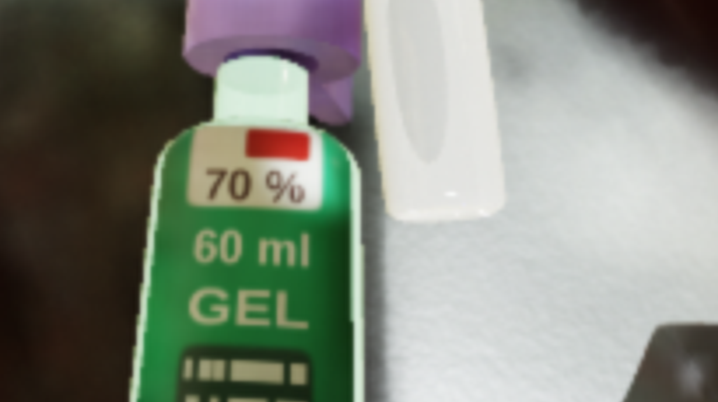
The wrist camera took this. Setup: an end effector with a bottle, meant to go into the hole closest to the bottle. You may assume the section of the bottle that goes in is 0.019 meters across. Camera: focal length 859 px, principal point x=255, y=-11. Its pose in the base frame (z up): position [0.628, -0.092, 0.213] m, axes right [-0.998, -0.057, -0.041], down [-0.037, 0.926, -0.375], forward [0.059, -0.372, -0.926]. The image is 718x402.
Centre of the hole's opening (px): x=271, y=63
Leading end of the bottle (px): x=262, y=77
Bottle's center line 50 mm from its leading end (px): x=250, y=331
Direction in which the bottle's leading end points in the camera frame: [0.05, -0.86, 0.51]
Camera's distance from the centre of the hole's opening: 17.7 cm
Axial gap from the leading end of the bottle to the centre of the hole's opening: 2 mm
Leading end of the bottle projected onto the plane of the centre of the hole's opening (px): x=263, y=68
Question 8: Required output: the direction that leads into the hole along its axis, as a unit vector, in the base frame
[0.00, -1.00, 0.00]
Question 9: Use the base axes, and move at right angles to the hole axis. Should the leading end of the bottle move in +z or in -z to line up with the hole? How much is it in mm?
Unclear from this view: somewhere between 1 mm -z and 9 mm +z. A closer look or another angle would help.
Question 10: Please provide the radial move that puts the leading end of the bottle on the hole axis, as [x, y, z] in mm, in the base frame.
[-1.9, 0.0, 3.8]
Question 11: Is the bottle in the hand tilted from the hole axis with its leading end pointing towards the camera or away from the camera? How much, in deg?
Away, 9 degrees
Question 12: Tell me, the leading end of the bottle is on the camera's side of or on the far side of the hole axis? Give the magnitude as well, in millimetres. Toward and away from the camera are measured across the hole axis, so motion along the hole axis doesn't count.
Can't tell exactly from this view: somewhere between 3 mm to the camera's side and 8 mm to the far side. A closer look or another angle would help.
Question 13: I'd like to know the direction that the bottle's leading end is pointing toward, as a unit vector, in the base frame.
[0.02, -0.99, -0.16]
